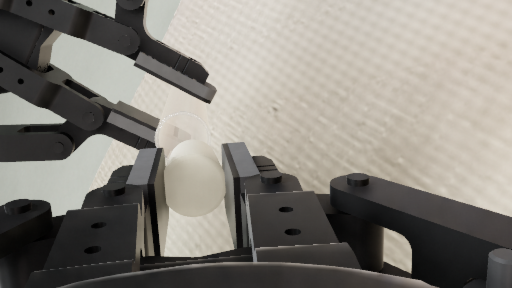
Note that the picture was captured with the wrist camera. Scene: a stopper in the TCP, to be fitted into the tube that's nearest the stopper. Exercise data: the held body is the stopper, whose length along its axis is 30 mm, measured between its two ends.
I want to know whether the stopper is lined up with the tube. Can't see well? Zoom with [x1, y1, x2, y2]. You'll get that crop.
[140, 90, 260, 210]
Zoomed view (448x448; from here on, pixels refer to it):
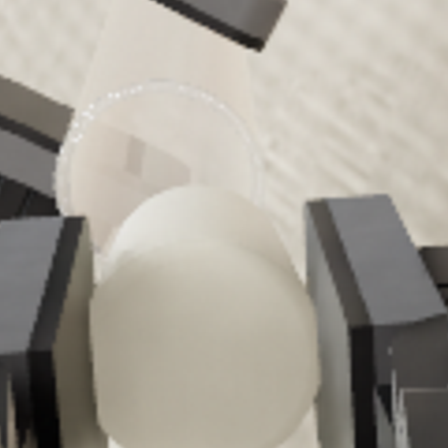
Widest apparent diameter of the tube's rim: 183 px
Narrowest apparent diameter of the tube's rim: 175 px
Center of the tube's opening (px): (161, 184)
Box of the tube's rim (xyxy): [69, 95, 251, 271]

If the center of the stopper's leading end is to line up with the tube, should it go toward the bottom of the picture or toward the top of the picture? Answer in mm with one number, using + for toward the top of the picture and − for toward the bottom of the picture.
6

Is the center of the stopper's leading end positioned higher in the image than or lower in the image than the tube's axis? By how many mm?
6 mm lower
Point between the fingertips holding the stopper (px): (207, 353)
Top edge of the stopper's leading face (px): (195, 182)
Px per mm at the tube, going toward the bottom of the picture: 10.0
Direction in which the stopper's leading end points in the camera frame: [-0.12, -0.21, 0.97]

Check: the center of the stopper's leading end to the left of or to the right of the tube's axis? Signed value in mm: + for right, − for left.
3
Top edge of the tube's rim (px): (158, 94)
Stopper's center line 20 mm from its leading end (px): (200, 326)
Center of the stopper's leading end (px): (198, 268)

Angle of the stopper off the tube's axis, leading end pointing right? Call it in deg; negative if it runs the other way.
-0.7

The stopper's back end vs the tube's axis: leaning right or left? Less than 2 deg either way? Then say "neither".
neither

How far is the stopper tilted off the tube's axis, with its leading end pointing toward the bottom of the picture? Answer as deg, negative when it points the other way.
1.2
